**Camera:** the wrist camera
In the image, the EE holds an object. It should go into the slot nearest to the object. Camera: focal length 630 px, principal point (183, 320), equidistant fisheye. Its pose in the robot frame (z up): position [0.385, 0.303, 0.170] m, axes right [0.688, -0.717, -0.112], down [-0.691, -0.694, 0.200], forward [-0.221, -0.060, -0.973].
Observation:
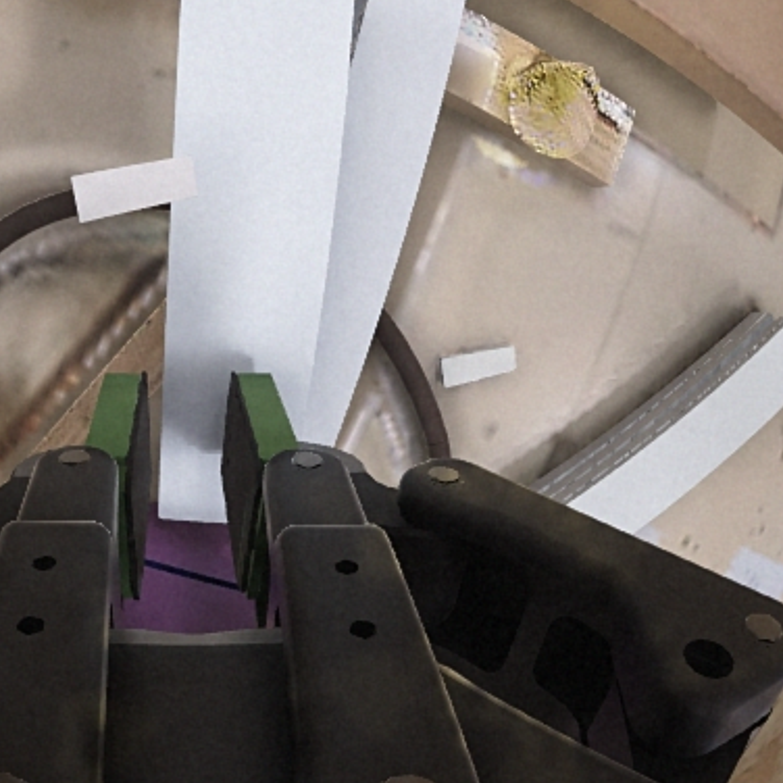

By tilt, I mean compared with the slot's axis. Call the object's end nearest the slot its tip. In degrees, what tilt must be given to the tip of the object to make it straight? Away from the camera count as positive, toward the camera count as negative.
-8.1°
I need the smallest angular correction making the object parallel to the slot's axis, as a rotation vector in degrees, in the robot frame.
[-3, 5, -14]
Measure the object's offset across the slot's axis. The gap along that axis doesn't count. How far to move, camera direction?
14.2 mm toward the camera.
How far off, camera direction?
14.2 mm too far from the camera.
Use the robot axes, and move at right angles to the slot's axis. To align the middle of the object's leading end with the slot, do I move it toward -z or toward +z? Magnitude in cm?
1.43 cm +z
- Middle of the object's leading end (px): (221, 522)
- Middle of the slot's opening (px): (207, 579)
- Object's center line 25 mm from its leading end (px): (230, 432)
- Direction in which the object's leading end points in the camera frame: [-0.05, 0.95, 0.31]
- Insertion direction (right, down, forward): [-0.29, 0.93, 0.22]
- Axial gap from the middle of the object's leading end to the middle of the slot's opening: 0.76 cm
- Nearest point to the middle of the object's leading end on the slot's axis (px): (217, 553)
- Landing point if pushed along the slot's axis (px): (212, 546)
